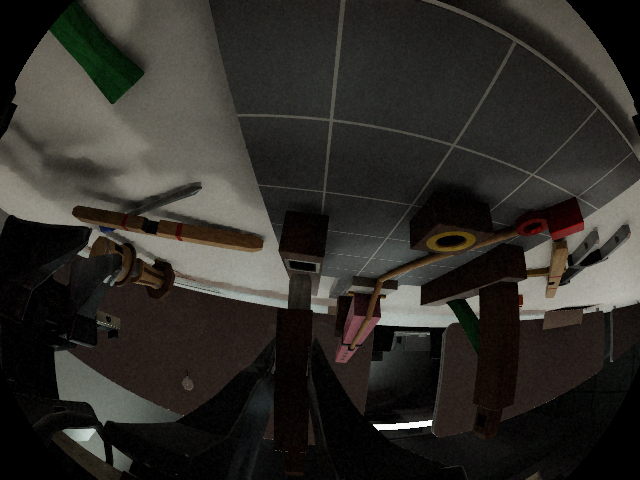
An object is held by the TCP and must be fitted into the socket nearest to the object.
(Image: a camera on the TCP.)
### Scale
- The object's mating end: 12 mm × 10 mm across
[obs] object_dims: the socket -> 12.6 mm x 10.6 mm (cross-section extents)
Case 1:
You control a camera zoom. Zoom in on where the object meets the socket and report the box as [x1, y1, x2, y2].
[220, 230, 370, 380]
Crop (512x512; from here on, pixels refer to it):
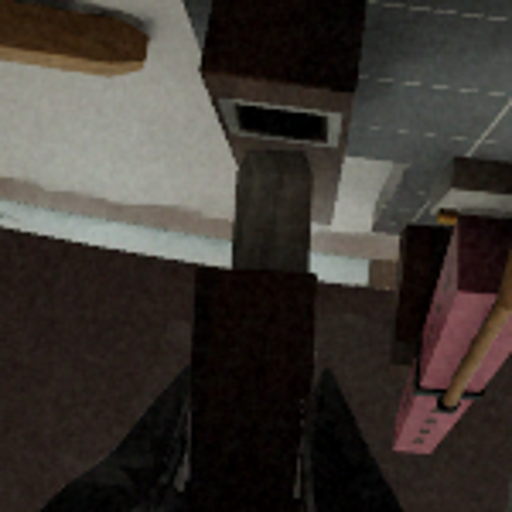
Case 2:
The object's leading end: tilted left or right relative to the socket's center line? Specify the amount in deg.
Left, 5.3 degrees
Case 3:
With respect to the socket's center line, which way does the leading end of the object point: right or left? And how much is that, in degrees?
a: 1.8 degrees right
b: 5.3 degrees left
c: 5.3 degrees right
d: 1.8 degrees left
b
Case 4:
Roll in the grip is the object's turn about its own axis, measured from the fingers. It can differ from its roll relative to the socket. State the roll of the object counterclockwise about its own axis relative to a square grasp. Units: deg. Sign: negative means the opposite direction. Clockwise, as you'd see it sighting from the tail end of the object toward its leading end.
-1.9
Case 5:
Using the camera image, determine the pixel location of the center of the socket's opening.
(281, 124)
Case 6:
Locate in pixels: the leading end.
(277, 156)
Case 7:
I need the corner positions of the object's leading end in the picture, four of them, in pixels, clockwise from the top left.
(243, 147), (308, 150), (308, 163), (249, 160)
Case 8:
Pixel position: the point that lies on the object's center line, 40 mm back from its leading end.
(264, 446)
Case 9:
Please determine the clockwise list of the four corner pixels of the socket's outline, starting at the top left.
(235, 104), (324, 116), (323, 142), (243, 131)
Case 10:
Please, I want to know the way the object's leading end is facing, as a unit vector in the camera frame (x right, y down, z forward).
[0.04, -0.95, 0.32]
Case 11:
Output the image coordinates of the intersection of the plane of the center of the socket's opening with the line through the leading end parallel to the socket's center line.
(281, 133)
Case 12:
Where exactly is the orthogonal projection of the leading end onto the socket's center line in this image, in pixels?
(278, 148)
